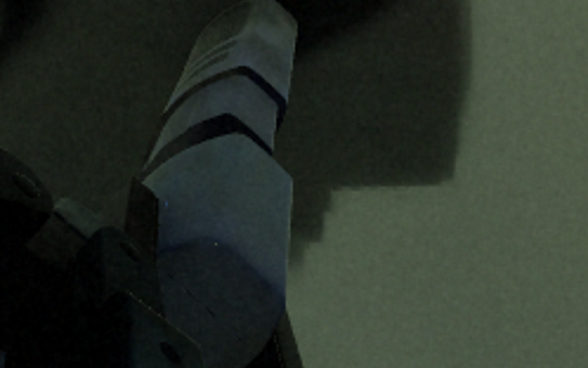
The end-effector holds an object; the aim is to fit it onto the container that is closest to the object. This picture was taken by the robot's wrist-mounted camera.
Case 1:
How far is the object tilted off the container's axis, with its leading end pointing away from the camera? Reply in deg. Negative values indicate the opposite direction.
2
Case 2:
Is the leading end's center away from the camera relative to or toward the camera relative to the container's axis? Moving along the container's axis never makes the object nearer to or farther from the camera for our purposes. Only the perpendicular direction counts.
toward
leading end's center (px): (198, 215)
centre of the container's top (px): (199, 179)
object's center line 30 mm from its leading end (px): (175, 292)
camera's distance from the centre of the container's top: 21.0 cm
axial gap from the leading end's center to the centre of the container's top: 25 mm
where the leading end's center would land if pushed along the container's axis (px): (213, 165)
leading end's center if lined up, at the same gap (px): (182, 231)
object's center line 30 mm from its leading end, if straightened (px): (174, 296)
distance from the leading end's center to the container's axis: 6 mm
